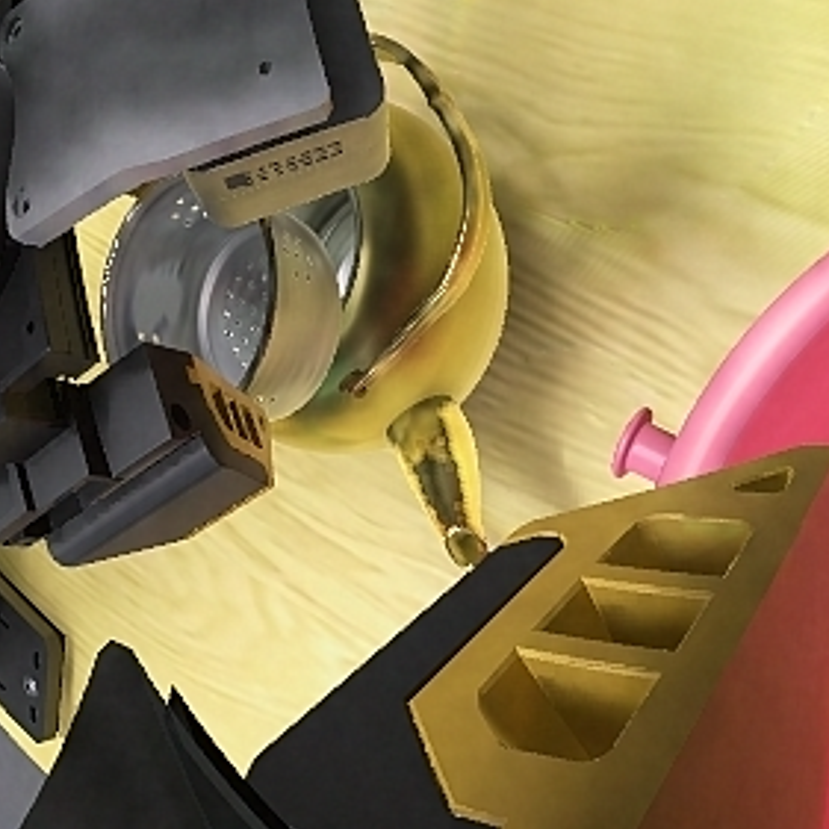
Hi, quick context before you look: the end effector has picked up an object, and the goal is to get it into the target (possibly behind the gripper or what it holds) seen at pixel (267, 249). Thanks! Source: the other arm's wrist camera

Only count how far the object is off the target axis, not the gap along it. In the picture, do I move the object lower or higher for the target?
Move it higher in the picture.
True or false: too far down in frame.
True
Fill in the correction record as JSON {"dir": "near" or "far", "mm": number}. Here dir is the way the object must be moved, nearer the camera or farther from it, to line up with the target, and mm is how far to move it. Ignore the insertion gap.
{"dir": "far", "mm": 13.0}
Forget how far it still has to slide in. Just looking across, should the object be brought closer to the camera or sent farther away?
farther away
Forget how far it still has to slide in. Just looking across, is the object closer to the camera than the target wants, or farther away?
closer
